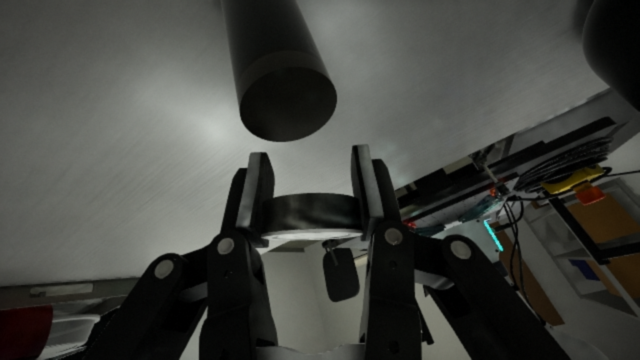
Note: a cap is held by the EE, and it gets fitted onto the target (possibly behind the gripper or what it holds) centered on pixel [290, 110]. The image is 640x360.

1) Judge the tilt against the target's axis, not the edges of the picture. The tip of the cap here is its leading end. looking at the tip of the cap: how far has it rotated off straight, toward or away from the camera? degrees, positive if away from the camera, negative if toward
-9°
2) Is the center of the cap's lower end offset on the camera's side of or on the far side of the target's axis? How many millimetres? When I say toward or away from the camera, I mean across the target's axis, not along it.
far side, 18.3 mm
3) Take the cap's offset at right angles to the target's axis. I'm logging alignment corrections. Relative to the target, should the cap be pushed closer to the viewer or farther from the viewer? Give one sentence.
It should be pushed closer to the viewer.
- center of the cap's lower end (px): (311, 204)
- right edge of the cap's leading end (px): (360, 202)
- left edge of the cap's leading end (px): (263, 207)
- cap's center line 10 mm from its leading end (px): (312, 229)
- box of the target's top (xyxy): [239, 67, 336, 141]
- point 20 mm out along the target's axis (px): (302, 149)
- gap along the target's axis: 35.3 mm
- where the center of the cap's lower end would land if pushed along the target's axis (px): (292, 139)
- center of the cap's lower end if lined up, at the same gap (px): (312, 184)
